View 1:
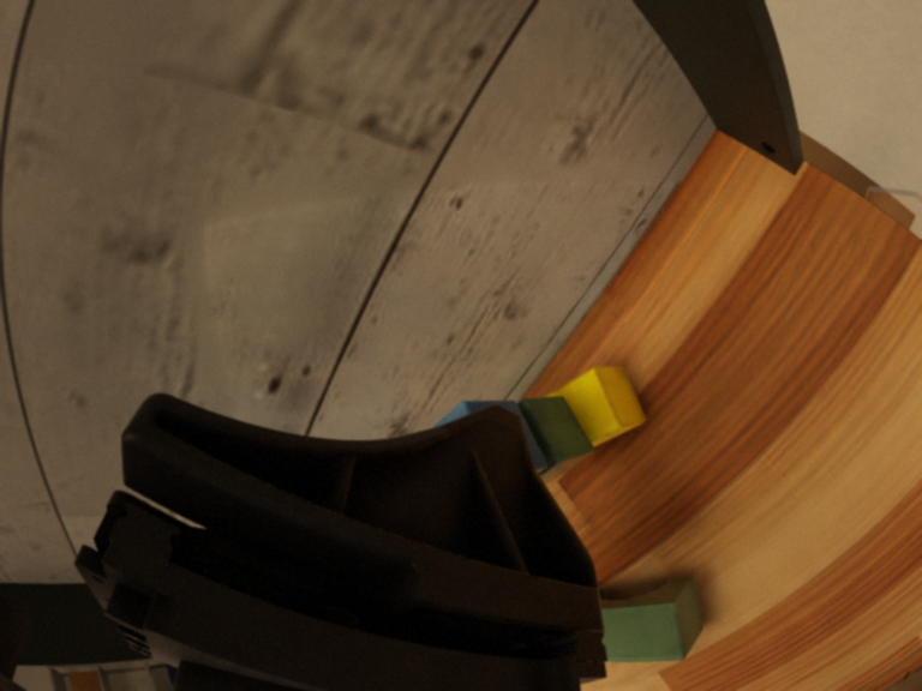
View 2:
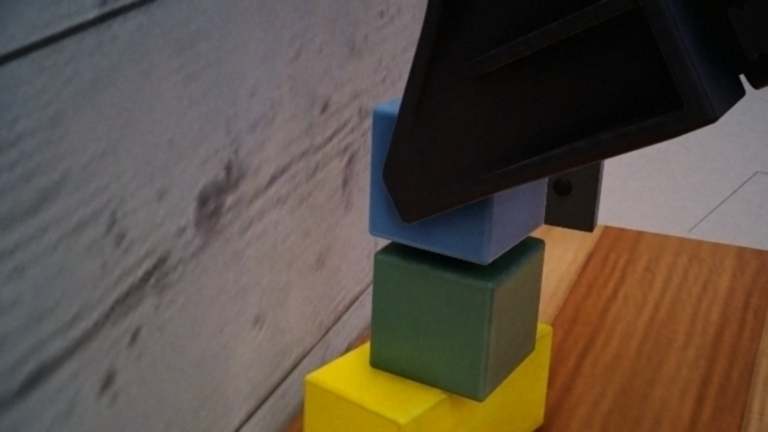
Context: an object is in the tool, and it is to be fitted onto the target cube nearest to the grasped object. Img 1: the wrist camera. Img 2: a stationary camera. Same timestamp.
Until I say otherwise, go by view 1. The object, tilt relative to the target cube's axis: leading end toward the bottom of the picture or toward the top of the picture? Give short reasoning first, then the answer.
Leading end at (507, 450)
10 mm back along its center line: (490, 452)
If it were straight, that would be at (489, 453)
The difference has a component of 0.9 px toward the top of the picture
At about 2.66 px/mm, that's 0.9 / 2.66 = 0.3 mm
Its rear end leans asin(0.3 / 10) = 2° that way, so its leading end points toward the bottom of the picture
Answer: down

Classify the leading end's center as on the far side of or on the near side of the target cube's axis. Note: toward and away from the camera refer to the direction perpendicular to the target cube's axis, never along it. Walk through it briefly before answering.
View 1: leading end at (507, 450), target cube at (516, 448)
View 2: leading end at (457, 231), target cube at (461, 244)
Let g be the gap along the axis, d the offset away from view 1's camera, and s the offset downward in view 1
s ≈ 0.0 mm
In view 1 it looks 3.6 mm out along the axis: 0.64 g + 0.77 d = 3.6
In view 2 it looks 2.9 mm out along the axis: 0.91 g - 0.28 d - 0.29 s = 2.9
Solving: g = 3.7 mm, d = 1.6 mm
Answer: far side

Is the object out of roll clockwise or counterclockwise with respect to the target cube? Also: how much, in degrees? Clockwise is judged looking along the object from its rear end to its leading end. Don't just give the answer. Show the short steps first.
Across its leading end, its midline runs from (491, 418) to (523, 483)
Matched to the target cube, that would run from (491, 418) to (523, 482)
So it's rolled about 2° clockwise
Answer: clockwise, 2°
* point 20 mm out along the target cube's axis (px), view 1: (481, 455)
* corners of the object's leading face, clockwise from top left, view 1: (470, 436), (515, 398), (549, 466), (498, 498)
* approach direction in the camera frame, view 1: [0.72, 0.05, 0.69]
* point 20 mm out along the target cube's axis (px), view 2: (467, 160)
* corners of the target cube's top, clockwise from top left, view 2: (371, 251), (433, 209), (548, 238), (493, 285)
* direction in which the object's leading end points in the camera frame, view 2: [-0.04, 0.93, 0.36]
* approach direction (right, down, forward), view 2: [-0.04, 0.92, 0.39]
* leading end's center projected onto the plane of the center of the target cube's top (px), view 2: (456, 246)
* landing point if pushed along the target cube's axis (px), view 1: (513, 449)

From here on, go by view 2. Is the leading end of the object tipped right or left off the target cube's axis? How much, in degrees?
0°

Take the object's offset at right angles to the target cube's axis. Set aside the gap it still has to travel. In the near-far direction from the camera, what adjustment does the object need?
Move it farther from the camera.

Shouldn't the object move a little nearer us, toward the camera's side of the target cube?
No
